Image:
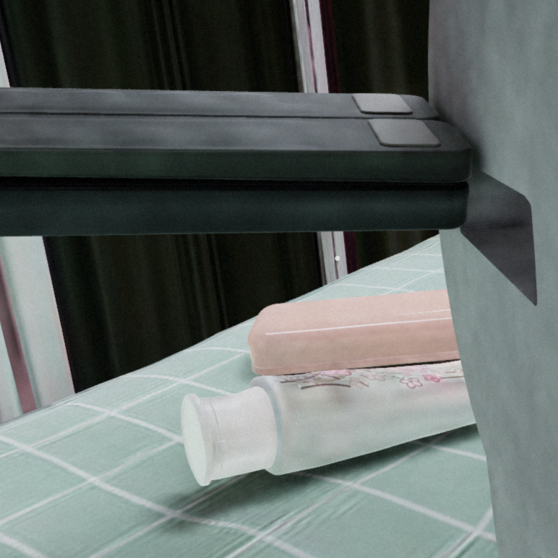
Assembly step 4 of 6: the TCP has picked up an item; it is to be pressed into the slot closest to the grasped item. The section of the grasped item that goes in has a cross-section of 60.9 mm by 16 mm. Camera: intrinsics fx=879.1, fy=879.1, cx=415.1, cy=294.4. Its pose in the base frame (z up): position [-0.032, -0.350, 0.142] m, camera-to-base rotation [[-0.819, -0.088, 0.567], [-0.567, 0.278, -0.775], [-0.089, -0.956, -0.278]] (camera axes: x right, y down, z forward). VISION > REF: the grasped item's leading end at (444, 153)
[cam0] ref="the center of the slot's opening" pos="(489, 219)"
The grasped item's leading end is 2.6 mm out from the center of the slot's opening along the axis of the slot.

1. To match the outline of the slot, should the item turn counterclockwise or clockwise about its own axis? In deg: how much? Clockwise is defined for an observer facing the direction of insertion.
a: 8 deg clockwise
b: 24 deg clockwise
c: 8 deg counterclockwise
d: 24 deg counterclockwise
c

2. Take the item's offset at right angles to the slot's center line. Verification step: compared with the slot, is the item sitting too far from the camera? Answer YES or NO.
YES

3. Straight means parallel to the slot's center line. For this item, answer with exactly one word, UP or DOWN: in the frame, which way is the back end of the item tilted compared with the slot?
UP

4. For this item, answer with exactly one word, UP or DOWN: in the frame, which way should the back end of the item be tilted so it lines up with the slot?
DOWN

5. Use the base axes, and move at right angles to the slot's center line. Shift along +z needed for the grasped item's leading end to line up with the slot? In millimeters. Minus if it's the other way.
-9.7

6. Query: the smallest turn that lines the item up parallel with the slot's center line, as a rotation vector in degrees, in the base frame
[-5, 5, -1]

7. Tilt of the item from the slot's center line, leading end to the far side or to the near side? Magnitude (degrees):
Far side, 2 deg

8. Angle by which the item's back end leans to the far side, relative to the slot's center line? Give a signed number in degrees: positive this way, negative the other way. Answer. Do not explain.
-2

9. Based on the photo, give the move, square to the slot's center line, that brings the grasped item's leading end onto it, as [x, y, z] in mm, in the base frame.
[-19.6, 20.7, -9.7]
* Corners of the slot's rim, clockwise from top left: (454, 154), (531, 199), (537, 308), (460, 232)
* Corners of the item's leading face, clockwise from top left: (423, 95), (477, 150), (471, 228), (420, 156)
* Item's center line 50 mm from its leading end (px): (210, 151)
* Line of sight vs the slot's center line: 78 deg
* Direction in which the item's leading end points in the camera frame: [0.98, -0.02, 0.17]
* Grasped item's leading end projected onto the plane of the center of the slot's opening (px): (456, 152)
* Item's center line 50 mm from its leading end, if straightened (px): (213, 179)
